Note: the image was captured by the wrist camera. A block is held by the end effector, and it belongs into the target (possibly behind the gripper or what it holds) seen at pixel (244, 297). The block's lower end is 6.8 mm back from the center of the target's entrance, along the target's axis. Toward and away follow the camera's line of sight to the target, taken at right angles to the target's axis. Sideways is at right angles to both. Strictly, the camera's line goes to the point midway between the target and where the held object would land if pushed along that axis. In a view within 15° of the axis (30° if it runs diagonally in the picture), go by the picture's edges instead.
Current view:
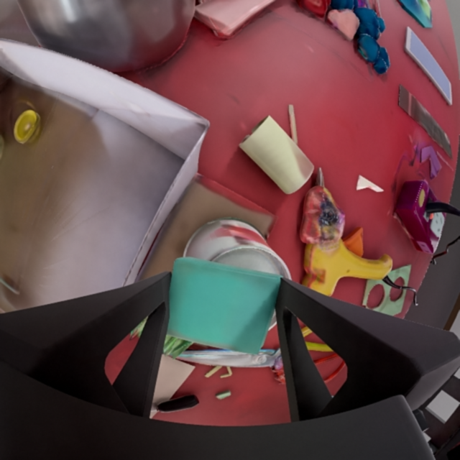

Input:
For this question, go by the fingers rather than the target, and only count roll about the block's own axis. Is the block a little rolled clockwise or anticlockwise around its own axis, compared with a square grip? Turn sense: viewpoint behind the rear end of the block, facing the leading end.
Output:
clockwise

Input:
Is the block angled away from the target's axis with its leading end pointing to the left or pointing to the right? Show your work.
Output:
Leading end at (225, 306)
10 mm back along its center line: (226, 316)
If it were straight, that would be at (230, 316)
The difference has a component of 3.3 px to the left
At about 2.33 px/mm, that's 3.3 / 2.33 = 1.4 mm
Its rear end leans asin(1.4 / 10) = 8° that way, so its leading end points to the right
Answer: right

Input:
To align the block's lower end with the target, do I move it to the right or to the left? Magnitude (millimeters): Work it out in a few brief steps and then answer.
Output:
Leading end at (225, 306), target at (244, 297)
Gap along the axis ≈ 6.8 mm
Pushed straight in, it lands at (223, 300)
Its miss has a component of 20.1 px to the left
Scale that way ≈ 2.0 px/mm
Offset = 20.1 / 2.0 = 10.0 mm
Answer: right, 10.0 mm

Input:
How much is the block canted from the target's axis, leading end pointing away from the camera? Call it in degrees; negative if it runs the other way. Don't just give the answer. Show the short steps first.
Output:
Leading end at (225, 306)
10 mm back along its center line: (226, 316)
If it were straight, that would be at (230, 316)
The difference has a component of 1.6 px nearer to the camera
At about 1.99 px/mm, that's 1.6 / 1.99 = 0.8 mm
Its rear end leans asin(0.8 / 10) = 5° that way, so its leading end points further from the camera
Answer: 5

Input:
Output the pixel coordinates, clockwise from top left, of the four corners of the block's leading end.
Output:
(184, 254), (284, 275), (262, 347), (172, 331)

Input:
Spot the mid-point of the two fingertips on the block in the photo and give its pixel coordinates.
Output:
(224, 287)

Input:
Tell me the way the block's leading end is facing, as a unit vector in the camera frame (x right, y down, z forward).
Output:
[-0.03, -0.10, 0.99]

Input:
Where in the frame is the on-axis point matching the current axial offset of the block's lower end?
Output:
(248, 303)
